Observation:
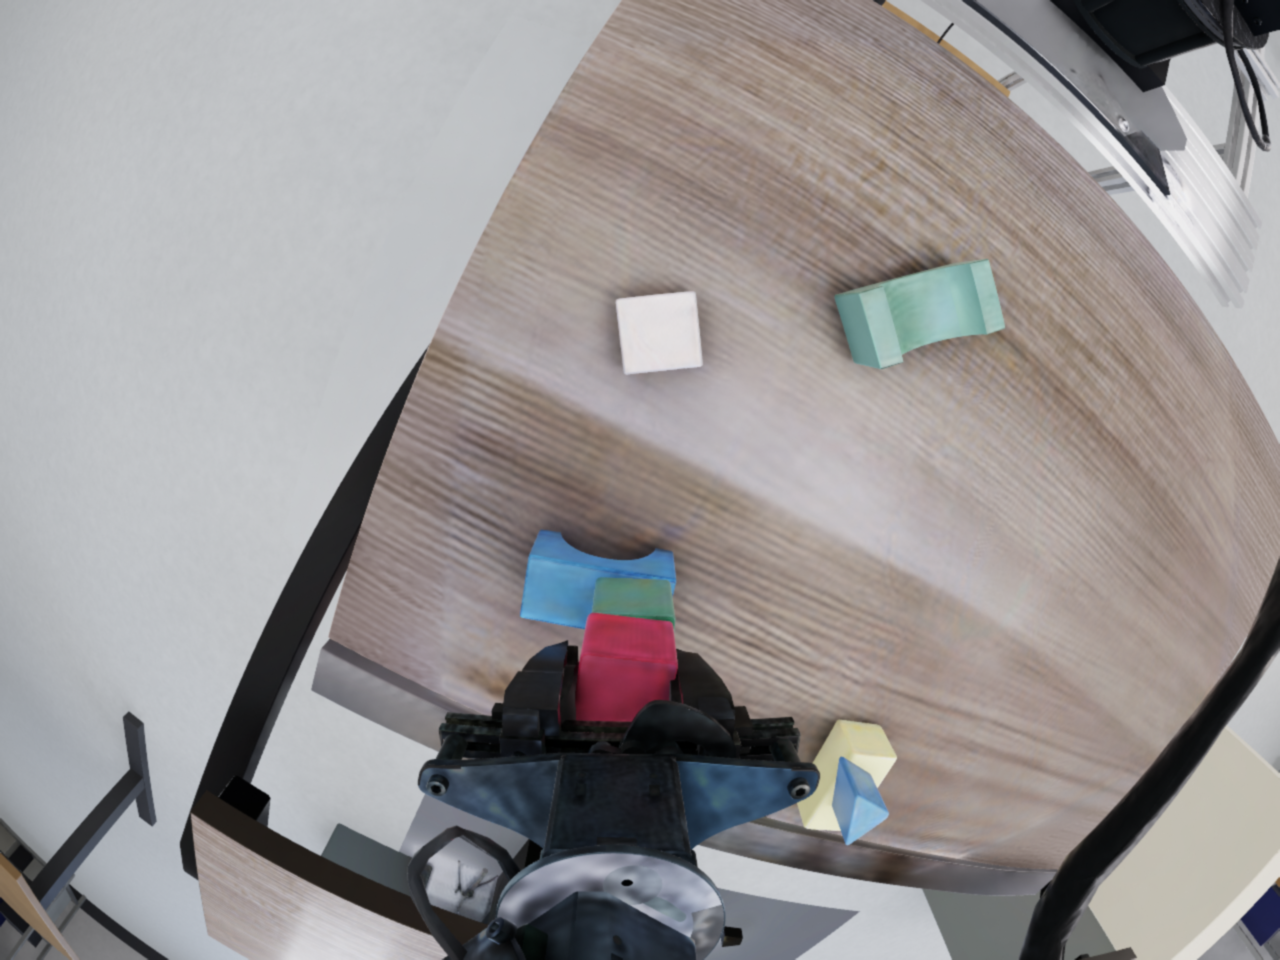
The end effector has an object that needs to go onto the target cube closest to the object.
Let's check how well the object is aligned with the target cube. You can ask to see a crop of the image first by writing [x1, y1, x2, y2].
[500, 550, 710, 760]
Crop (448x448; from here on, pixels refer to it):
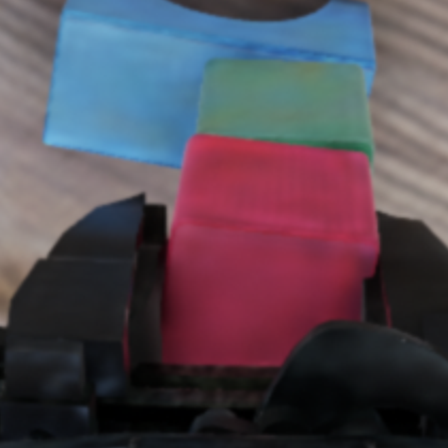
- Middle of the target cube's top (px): (281, 214)
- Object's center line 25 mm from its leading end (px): (264, 302)
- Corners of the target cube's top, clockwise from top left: (192, 133), (376, 140), (364, 287), (191, 281)
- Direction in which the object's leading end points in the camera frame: [-0.02, -0.21, 0.98]
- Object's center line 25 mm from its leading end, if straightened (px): (262, 310)
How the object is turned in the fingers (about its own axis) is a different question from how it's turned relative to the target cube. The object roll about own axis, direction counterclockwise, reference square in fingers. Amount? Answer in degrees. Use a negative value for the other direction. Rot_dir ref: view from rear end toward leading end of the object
-8
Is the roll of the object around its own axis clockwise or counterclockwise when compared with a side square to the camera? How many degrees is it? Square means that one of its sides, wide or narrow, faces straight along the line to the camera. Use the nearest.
Clockwise, 7°
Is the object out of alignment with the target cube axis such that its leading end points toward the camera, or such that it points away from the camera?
Away
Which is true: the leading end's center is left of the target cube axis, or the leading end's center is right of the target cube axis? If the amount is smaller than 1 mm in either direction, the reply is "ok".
Left
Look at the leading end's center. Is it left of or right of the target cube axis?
Left
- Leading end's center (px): (266, 220)
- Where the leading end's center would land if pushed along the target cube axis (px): (266, 214)
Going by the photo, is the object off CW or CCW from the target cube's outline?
It's off 6° CW.
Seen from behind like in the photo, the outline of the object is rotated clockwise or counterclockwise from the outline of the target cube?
clockwise
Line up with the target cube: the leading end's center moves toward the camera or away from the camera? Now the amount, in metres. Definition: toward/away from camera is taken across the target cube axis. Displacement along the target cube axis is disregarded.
Toward, 0.0002 m
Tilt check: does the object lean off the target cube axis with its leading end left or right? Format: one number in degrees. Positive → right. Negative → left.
-1
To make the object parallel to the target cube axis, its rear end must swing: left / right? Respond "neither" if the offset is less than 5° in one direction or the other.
neither
